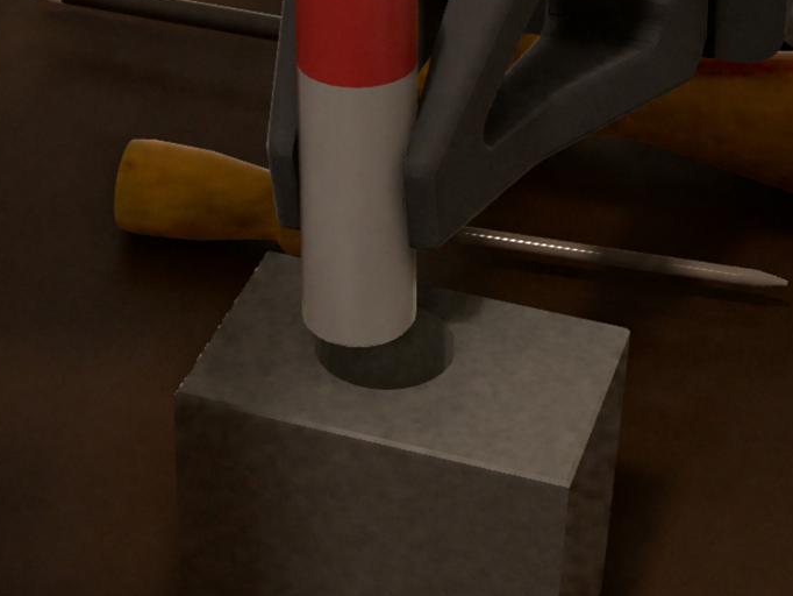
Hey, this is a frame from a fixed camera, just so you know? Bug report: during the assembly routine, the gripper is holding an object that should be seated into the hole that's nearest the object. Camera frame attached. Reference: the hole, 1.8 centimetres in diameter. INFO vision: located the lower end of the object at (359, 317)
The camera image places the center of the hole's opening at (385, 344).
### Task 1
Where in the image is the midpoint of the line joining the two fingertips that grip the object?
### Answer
(350, 204)
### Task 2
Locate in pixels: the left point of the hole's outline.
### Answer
(313, 342)
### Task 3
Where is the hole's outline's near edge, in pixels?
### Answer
(384, 390)
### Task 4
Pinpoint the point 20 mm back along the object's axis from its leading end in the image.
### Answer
(358, 179)
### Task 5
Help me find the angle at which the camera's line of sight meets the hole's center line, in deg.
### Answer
52
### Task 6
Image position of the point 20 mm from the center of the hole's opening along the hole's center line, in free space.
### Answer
(389, 214)
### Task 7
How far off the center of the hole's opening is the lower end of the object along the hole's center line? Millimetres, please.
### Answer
5.7 mm
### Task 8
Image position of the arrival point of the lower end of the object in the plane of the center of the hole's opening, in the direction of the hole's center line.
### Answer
(358, 353)
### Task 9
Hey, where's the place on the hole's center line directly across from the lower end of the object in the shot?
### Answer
(386, 308)
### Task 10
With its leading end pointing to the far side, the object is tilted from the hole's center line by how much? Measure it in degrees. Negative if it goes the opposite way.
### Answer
-4
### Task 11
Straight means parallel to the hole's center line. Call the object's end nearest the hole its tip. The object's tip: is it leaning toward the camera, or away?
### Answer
toward
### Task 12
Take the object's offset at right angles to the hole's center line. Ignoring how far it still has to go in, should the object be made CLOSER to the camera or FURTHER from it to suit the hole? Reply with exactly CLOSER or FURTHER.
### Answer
FURTHER
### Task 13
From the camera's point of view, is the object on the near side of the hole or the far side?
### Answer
The near side.
